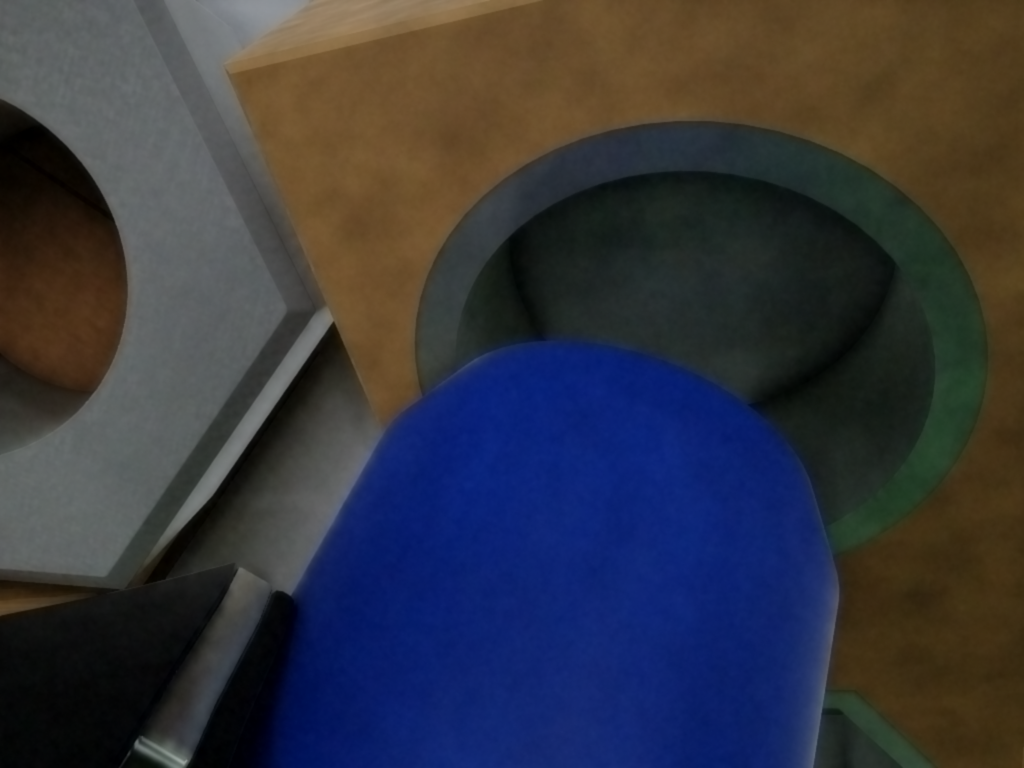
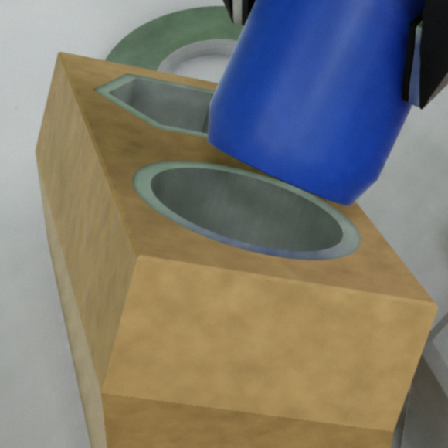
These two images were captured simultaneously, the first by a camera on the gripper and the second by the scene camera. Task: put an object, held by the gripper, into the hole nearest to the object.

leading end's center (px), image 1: (616, 476)
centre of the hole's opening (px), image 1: (681, 390)
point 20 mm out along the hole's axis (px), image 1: (666, 541)
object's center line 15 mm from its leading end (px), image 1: (566, 617)
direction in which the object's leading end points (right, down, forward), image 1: [0.35, -0.72, 0.60]
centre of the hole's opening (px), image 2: (247, 207)
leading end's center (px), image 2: (278, 173)
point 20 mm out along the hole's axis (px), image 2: (271, 124)
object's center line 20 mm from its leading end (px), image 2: (315, 92)
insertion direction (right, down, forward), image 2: [-0.25, 0.90, 0.36]
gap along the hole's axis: 8.2 mm
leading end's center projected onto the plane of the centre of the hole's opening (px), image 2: (268, 206)
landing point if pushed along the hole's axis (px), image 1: (625, 421)

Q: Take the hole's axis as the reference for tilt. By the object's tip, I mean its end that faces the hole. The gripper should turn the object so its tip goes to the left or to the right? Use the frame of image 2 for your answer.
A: So the tip goes to the right.

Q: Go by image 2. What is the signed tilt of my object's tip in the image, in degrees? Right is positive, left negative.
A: -8°

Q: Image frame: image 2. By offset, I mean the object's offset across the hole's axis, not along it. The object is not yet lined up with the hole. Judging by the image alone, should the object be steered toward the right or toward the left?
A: Toward the left

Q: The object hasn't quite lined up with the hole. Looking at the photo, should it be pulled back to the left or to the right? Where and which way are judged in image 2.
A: It should be pulled back to the left.

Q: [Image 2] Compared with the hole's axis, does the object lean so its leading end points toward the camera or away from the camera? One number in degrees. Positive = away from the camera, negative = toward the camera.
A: -13

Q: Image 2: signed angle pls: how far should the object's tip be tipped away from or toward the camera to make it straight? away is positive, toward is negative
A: +13°

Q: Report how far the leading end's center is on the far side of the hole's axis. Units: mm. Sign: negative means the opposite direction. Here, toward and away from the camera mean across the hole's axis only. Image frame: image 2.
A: 5.1

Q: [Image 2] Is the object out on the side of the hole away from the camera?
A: Yes

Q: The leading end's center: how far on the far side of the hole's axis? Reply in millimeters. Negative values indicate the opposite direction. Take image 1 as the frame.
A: 4.8
